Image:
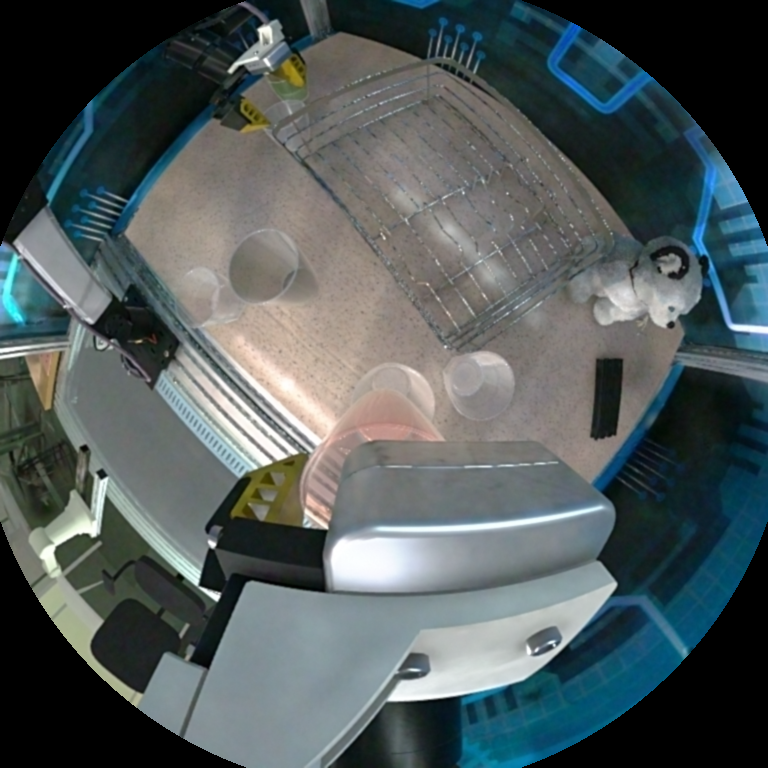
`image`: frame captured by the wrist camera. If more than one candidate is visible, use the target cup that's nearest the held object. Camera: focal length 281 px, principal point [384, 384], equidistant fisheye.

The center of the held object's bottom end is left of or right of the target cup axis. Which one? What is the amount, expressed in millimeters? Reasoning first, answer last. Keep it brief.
Leading end at [383, 418], target cup at [392, 406]
Gap along the axis ≈ 9.7 mm
Pushed straight in, it lands at [383, 415]
Its miss has a component of 9.1 px left
Scale that way ≈ 1.03 px/mm
Offset = 9.1 / 1.03 = 8.8 mm
Final answer: Left, 8.8 mm
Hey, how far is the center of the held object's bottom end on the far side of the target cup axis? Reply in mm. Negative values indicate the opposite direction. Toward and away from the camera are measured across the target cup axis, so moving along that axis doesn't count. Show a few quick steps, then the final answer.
Leading end at [383, 418], target cup at [392, 406]
Gap along the axis ≈ 9.7 mm
Pushed straight in, it lands at [383, 415]
Its miss has a component of 8.4 px away from the camera
Scale that way ≈ 0.99 px/mm
Offset = 8.4 / 0.99 = 8.5 mm
Final answer: 8.5
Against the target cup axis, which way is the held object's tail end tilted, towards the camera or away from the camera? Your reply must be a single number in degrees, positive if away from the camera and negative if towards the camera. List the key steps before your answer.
Leading end at [383, 418]
50 mm back along its center line: [383, 437]
If it were straight, that would be at [382, 436]
The difference has a component of 1.0 px away from the camera
At about 1.2 px/mm, that's 1.0 / 1.2 = 0.8 mm
Its tail end leans asin(0.8 / 50) = 1° that way, so its leading end points towards the camera
Final answer: 1
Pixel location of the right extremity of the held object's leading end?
[414, 417]
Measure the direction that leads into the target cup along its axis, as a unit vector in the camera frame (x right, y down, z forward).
[0.01, -0.16, 0.99]
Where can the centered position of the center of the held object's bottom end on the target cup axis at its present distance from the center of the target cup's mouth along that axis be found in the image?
[393, 409]
